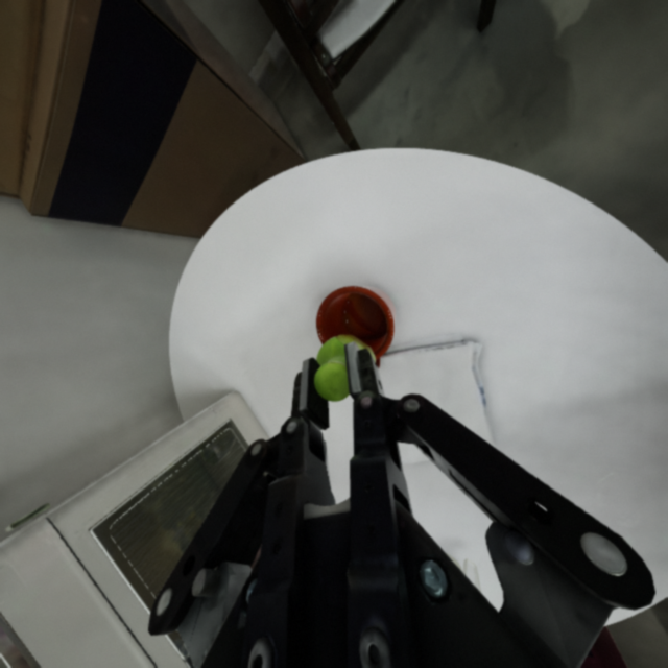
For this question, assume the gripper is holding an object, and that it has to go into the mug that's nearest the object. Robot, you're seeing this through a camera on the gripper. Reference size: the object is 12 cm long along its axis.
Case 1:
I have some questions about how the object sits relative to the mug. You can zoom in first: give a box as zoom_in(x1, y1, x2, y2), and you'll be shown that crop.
zoom_in(250, 250, 480, 480)
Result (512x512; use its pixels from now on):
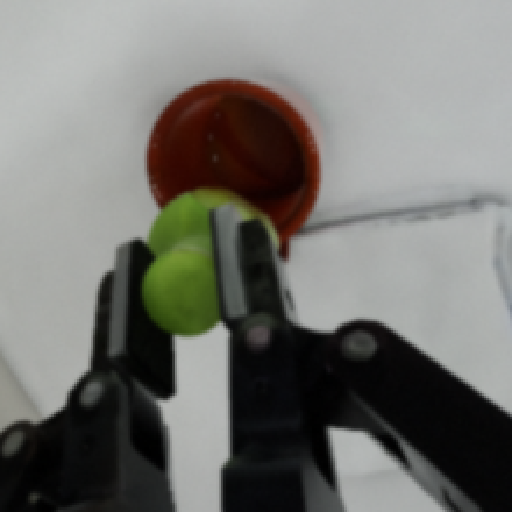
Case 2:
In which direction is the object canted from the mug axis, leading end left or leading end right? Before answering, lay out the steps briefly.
Leading end at [235, 221]
50 mm back along its center line: [221, 240]
If it were straight, that would be at [200, 264]
The difference has a component of 19.5 px right
At about 2.5 px/mm, that's 19.5 / 2.5 = 7.8 mm
Its back end leans asin(7.8 / 50) = 9° that way, so its leading end points left
Final answer: left
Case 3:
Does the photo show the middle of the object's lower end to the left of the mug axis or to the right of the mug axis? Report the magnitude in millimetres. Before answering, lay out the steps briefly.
Leading end at [235, 221], mug at [226, 172]
Gap along the axis ≈ 14.8 mm
Pushed straight in, it lands at [243, 211]
Its miss has a component of 17.9 px right
Scale that way ≈ 1.92 px/mm
Offset = 17.9 / 1.92 = 9.3 mm
Final answer: 9.3 mm right
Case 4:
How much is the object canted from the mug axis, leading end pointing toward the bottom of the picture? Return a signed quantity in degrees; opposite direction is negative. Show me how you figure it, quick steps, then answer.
Leading end at [235, 221]
50 mm back along its center line: [221, 240]
If it were straight, that would be at [200, 264]
The difference has a component of 26.0 px toward the top of the picture
At about 2.38 px/mm, that's 26.0 / 2.38 = 10.9 mm
Its back end leans asin(10.9 / 50) = 13° that way, so its leading end points toward the bottom of the picture
Final answer: 13
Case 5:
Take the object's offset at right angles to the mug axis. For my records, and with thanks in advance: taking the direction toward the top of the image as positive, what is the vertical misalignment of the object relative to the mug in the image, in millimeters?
-19.6 mm
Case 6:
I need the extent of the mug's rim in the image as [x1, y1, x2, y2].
[152, 89, 310, 248]
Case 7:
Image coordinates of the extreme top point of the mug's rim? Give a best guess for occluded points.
[228, 88]
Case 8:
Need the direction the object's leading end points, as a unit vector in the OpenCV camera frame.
[0.21, -0.07, 0.98]
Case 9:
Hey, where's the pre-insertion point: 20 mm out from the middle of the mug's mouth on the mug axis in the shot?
[214, 183]
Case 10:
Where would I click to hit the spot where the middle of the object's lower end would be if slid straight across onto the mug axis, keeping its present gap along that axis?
[217, 180]
